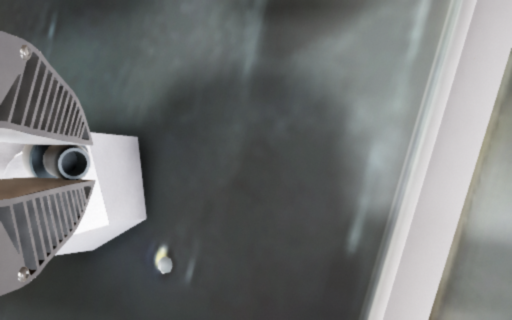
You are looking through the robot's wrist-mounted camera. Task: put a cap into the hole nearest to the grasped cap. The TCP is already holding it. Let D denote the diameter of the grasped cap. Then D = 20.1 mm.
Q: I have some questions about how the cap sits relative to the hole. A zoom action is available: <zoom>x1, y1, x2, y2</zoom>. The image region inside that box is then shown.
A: <zoom>0, 40, 220, 260</zoom>
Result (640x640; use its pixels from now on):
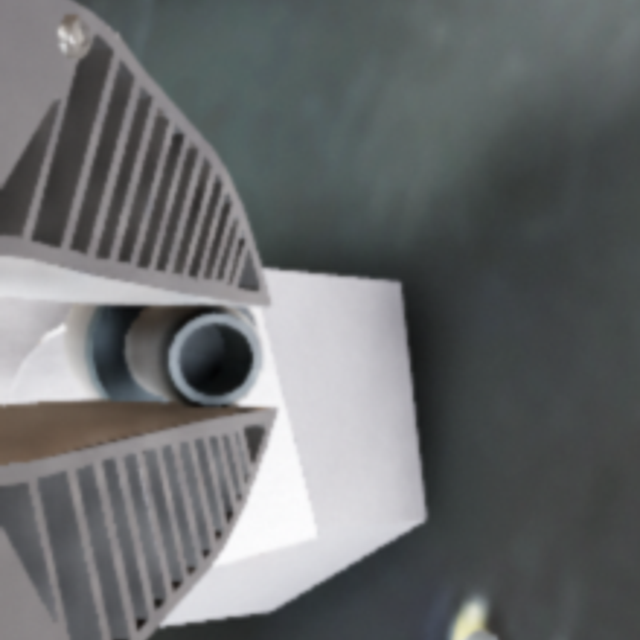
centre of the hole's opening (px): [119, 412]
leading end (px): [148, 340]
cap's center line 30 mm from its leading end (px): [213, 359]
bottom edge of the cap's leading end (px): [143, 422]
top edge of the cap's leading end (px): [153, 258]
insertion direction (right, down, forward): [-0.45, 0.07, 0.89]
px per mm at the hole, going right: 8.5
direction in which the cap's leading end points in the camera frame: [-0.54, -0.07, 0.84]
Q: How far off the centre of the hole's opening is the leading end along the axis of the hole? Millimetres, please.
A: Can't tell exactly from nearly end-on: about 0 to 7 mm. A look from the side would help.
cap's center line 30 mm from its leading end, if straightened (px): [183, 318]
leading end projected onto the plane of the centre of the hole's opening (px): [144, 343]
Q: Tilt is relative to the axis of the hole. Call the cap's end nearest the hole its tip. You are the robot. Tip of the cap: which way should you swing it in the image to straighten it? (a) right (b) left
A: a
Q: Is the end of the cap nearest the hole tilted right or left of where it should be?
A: left
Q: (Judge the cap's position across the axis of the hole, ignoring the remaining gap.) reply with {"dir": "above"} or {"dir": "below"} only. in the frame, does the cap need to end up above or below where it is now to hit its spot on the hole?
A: {"dir": "below"}
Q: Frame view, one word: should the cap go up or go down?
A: down
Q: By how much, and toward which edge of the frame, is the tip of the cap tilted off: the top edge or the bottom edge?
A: 8° toward the top edge
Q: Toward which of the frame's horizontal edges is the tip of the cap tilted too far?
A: Toward the top edge
